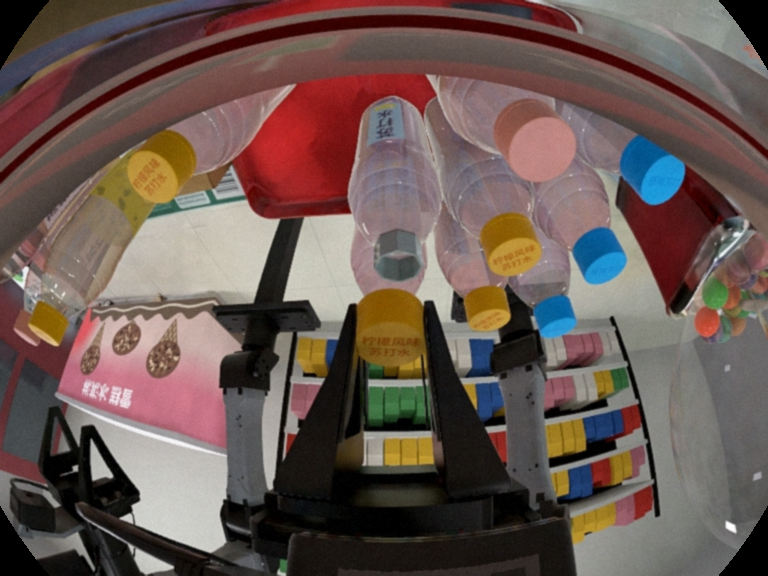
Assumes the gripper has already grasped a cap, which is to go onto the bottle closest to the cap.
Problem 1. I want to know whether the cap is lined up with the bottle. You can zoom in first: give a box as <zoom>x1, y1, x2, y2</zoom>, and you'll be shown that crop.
<zoom>340, 190, 500, 350</zoom>
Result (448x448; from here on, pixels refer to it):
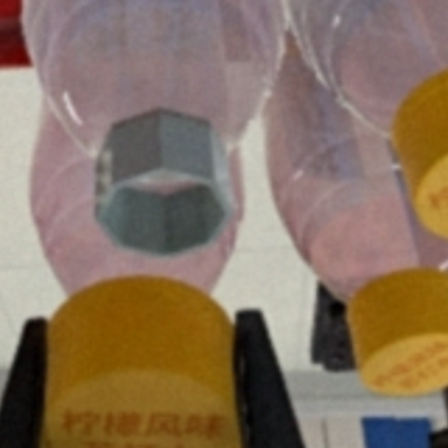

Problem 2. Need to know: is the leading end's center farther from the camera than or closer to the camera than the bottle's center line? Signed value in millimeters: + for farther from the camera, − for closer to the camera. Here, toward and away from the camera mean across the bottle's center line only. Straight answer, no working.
-2

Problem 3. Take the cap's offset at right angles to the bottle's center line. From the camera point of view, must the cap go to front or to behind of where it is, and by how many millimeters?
To behind, 2 mm

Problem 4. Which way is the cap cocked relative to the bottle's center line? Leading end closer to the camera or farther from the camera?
Farther

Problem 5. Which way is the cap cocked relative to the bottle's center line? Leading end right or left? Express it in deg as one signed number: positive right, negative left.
0
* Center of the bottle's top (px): (164, 216)
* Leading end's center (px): (140, 349)
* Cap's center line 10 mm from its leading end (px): (140, 395)
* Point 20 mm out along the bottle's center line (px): (168, 306)
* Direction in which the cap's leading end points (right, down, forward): [0.00, -0.65, 0.76]
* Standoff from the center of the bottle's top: 30 mm
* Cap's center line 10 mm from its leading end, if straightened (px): (140, 403)
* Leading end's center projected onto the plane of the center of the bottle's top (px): (138, 208)
